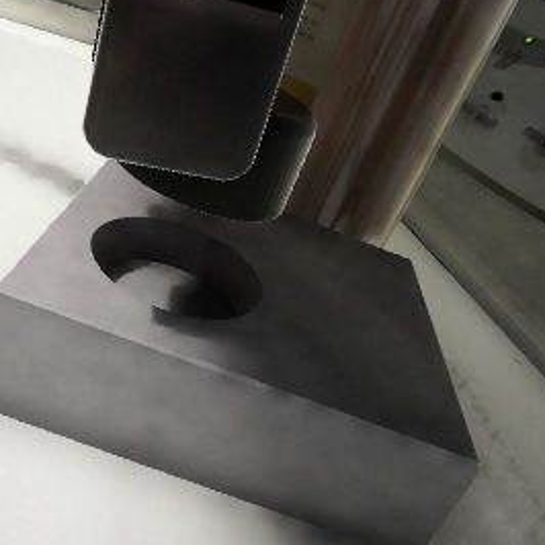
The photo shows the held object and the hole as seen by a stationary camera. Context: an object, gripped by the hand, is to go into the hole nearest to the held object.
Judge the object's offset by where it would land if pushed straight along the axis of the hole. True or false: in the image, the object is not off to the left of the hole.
False

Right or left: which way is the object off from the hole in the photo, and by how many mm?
Left, 2.2 mm

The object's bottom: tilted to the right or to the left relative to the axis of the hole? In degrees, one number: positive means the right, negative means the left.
-2

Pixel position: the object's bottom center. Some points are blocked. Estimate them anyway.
(198, 173)

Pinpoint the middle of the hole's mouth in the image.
(179, 263)

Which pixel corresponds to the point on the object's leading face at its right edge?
(283, 208)

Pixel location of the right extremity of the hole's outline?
(262, 294)

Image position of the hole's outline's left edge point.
(94, 231)

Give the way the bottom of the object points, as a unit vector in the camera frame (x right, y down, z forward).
[-0.38, 0.84, 0.40]

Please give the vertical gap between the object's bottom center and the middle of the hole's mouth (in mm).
16.2

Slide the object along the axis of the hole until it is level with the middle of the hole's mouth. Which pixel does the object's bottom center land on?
(166, 259)
